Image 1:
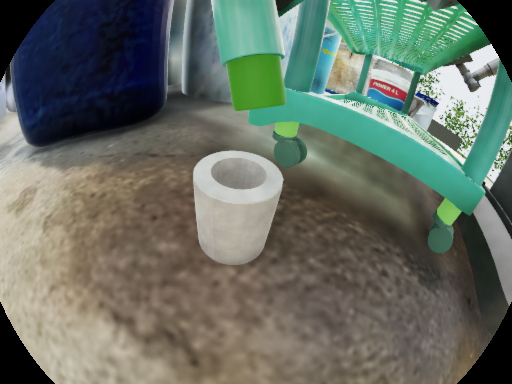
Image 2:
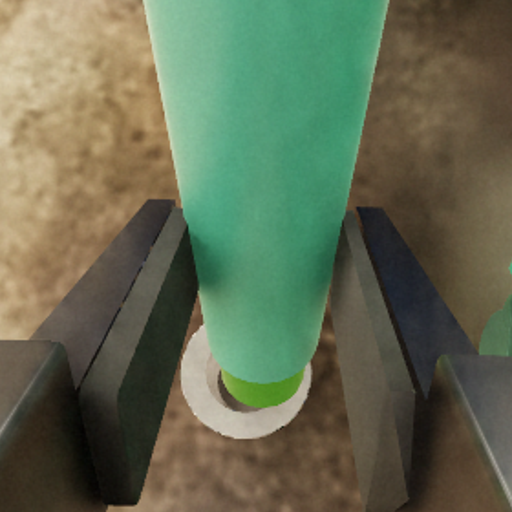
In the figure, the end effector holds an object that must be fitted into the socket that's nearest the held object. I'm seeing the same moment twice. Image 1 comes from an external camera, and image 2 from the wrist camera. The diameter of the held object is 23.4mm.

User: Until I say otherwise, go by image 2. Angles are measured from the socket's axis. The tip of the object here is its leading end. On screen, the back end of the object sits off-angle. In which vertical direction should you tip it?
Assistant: Down

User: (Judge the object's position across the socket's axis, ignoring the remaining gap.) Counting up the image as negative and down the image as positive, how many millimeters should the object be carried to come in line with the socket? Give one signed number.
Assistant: -2.3 mm

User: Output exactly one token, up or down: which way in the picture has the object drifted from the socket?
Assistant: down

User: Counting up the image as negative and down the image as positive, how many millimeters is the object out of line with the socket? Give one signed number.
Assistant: +2.3 mm

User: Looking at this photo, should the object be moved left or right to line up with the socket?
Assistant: It should be moved left.
